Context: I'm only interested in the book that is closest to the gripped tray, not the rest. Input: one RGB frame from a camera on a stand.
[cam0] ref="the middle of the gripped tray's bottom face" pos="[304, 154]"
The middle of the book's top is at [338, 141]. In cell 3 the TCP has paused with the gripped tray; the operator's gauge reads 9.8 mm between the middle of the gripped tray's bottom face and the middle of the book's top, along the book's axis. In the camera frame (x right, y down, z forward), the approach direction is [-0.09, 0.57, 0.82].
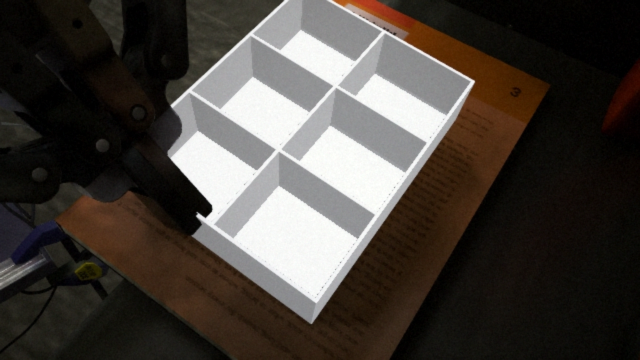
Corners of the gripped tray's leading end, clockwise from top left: [132, 193], [299, 29], [455, 120], [311, 324]
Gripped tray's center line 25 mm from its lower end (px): [308, 121]
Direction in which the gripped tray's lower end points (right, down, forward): [-0.08, 0.47, 0.88]
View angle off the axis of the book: 40°
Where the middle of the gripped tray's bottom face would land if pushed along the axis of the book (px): [303, 167]
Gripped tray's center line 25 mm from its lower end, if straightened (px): [308, 116]
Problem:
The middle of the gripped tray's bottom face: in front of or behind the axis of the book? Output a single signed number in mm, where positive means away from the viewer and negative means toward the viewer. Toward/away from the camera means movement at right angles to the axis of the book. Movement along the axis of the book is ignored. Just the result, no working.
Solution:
-18
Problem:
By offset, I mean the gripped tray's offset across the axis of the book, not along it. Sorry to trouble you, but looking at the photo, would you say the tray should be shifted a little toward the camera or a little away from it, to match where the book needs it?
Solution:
away
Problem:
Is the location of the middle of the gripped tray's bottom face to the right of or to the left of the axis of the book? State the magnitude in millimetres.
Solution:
Left, 14 mm
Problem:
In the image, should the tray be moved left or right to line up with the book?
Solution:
Right
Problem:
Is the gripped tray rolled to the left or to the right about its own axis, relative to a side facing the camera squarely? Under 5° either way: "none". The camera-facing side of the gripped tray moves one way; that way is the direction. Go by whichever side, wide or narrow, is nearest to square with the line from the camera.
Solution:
Left
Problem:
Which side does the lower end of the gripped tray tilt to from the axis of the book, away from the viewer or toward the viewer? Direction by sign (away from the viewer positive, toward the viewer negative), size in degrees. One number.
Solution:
6
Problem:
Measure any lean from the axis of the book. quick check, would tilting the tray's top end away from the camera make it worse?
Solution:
no
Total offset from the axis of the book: 23 mm
